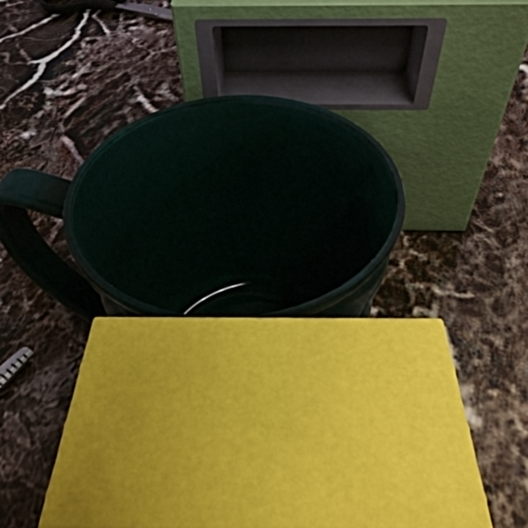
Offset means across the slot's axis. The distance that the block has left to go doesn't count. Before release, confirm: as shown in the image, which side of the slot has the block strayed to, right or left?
Left
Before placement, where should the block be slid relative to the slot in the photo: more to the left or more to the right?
It should be slid more to the right.
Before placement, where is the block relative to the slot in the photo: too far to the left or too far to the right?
It's too far to the left.
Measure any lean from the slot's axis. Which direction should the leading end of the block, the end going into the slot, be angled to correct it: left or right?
right
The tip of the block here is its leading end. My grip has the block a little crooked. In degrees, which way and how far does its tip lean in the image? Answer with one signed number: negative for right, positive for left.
2°
